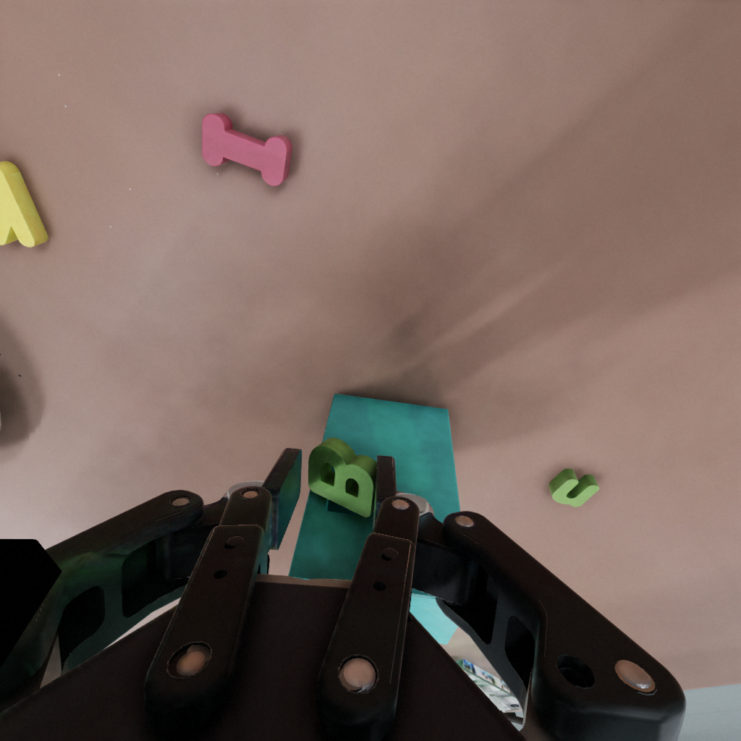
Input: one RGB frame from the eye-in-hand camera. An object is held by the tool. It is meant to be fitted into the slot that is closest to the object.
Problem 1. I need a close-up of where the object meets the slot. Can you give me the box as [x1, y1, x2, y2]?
[240, 380, 450, 590]
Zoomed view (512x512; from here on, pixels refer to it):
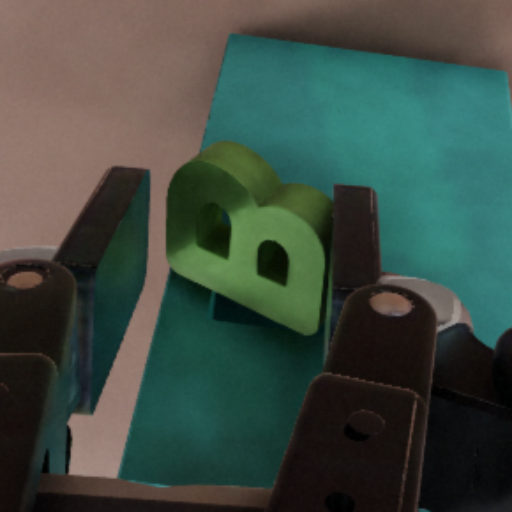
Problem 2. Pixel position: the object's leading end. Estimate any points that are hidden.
[249, 290]
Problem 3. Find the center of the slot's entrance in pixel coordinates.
[301, 309]
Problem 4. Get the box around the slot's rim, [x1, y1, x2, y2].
[206, 274, 392, 344]
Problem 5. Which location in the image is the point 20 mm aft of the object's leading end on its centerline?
[259, 193]
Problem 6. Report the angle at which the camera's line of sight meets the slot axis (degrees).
33.8°
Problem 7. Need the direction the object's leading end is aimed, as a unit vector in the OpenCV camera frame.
[-0.11, 0.92, 0.37]
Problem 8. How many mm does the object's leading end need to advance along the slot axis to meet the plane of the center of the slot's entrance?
3.7 mm
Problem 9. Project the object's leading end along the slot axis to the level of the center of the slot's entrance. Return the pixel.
[248, 302]
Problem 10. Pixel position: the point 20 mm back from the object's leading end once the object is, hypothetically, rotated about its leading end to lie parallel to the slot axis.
[257, 215]
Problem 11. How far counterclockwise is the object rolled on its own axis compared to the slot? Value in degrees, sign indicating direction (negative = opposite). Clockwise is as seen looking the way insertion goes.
-25.5
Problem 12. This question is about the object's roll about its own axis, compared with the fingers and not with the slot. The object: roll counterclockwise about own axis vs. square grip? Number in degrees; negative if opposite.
-27.2
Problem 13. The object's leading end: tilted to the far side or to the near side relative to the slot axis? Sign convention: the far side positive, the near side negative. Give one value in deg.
-15.0
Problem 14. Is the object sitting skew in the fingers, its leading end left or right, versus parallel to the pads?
Left
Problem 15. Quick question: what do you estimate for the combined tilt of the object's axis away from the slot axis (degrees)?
15.0°
